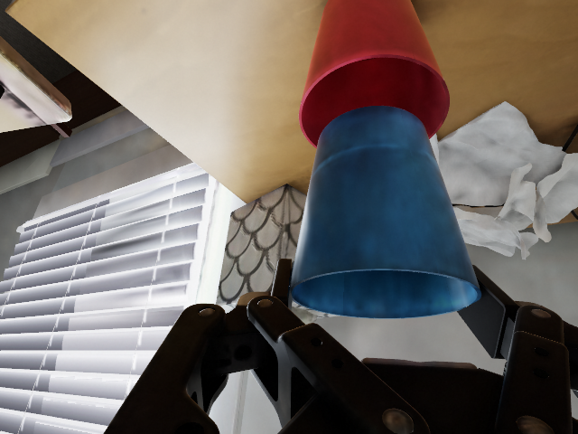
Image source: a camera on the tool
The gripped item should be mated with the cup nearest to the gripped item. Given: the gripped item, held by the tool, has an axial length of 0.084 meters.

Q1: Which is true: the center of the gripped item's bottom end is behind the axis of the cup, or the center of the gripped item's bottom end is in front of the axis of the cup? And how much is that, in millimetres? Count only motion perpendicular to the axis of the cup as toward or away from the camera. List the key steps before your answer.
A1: Leading end at [370, 144], cup at [370, 118]
Gap along the axis ≈ 11.0 mm
Pushed straight in, it lands at [369, 128]
Its miss has a component of 10.2 px away from the viewer
Scale that way ≈ 1.29 px/mm
Offset = 10.2 / 1.29 = 7.9 mm
Answer: behind, 7.9 mm
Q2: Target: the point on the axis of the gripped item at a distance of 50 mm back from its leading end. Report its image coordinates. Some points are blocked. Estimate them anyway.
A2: [374, 228]
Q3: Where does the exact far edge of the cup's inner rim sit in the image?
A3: [373, 160]
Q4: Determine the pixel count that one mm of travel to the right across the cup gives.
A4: 1.9
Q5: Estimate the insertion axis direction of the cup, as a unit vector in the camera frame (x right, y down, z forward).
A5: [0.07, -0.88, 0.46]
